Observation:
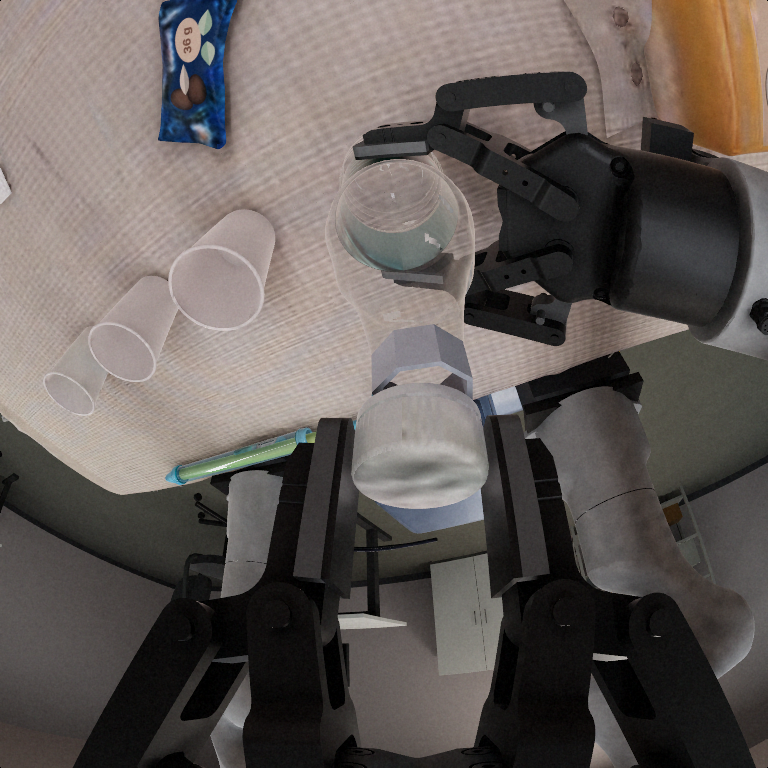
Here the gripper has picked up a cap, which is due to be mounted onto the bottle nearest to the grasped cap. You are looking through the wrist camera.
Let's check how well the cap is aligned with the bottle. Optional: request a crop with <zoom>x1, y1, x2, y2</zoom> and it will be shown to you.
<zoom>330, 320, 520, 510</zoom>
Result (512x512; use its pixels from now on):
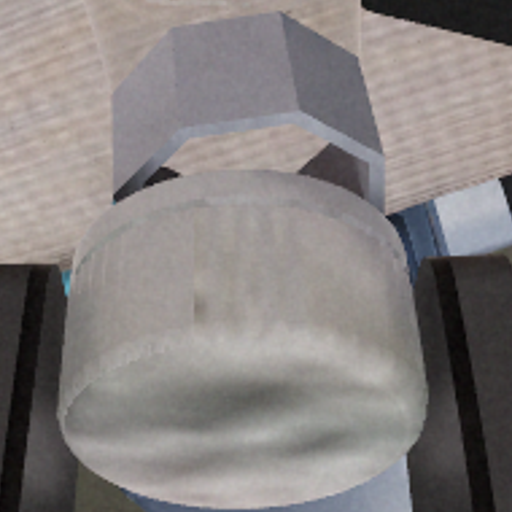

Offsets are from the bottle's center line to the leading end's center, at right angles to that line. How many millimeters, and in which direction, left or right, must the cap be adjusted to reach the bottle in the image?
2.2 mm, right

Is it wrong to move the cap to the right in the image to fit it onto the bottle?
No

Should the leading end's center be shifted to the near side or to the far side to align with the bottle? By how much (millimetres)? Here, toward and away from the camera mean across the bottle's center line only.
5.0 mm to the near side

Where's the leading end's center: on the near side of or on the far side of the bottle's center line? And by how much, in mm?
5.0 mm to the far side

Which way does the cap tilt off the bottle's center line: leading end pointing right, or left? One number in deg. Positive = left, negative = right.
-4

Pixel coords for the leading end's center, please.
[239, 280]

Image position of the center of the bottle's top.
[254, 213]

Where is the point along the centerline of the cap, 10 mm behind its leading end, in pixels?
[241, 372]

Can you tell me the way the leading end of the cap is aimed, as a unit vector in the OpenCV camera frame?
[0.03, -0.74, 0.67]

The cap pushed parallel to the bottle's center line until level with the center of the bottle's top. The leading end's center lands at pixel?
[236, 249]
